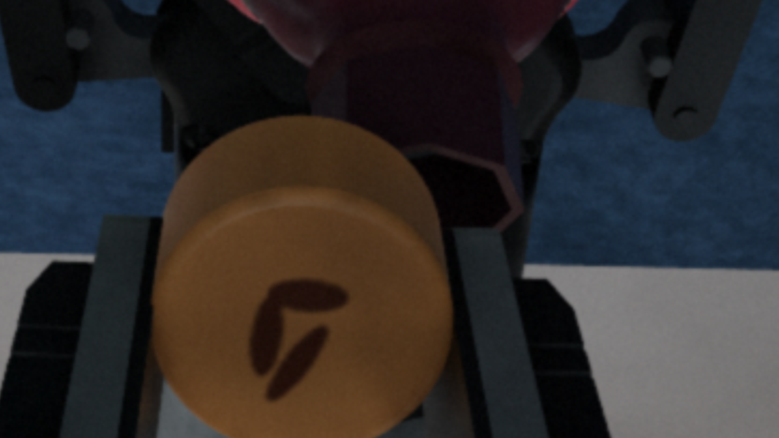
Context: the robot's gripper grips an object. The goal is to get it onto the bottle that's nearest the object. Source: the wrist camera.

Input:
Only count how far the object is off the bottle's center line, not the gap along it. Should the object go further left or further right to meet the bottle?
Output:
right
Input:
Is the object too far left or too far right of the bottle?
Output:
left
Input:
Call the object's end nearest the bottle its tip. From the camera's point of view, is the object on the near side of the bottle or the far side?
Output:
The near side.
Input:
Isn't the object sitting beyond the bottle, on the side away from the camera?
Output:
No
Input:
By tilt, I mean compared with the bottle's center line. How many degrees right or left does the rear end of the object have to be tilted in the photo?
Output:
2° left.
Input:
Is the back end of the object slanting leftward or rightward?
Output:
It slants rightward.
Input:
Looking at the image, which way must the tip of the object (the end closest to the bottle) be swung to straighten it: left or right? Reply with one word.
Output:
right
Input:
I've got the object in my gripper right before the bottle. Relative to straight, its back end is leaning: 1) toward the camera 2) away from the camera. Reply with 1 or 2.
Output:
1
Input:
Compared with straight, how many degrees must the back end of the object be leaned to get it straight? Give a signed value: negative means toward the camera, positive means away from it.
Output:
+30°
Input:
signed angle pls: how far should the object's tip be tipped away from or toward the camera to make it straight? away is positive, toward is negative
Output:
-30°
